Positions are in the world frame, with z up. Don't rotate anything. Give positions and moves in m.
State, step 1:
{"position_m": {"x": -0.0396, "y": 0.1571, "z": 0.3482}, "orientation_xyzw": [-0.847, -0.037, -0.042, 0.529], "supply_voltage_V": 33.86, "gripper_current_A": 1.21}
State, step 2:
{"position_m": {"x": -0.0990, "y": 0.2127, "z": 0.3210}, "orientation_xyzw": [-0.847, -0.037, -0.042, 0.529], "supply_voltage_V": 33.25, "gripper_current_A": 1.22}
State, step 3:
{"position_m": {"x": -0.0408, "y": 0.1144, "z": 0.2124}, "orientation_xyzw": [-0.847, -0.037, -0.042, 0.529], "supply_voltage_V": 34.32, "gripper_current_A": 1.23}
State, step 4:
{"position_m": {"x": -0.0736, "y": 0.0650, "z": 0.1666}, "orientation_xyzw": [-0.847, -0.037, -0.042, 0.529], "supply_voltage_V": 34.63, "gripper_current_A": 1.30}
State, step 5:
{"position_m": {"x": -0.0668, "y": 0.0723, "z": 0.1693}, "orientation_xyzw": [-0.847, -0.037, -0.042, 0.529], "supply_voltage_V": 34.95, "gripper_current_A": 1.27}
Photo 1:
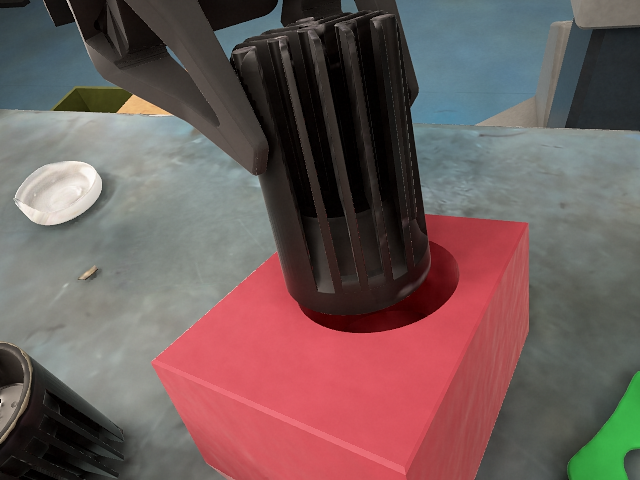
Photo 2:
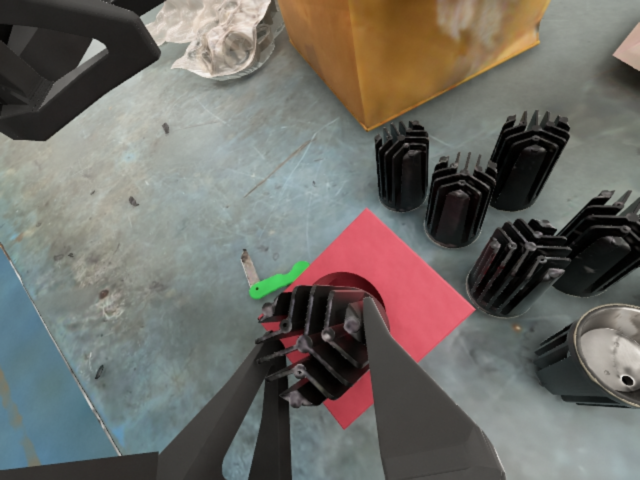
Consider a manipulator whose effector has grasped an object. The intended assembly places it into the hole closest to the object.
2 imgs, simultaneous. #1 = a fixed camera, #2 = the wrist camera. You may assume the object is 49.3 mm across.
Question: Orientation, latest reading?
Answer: [-0.847, -0.037, -0.042, 0.529]

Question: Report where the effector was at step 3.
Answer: {"x": -0.0408, "y": 0.1144, "z": 0.2124}
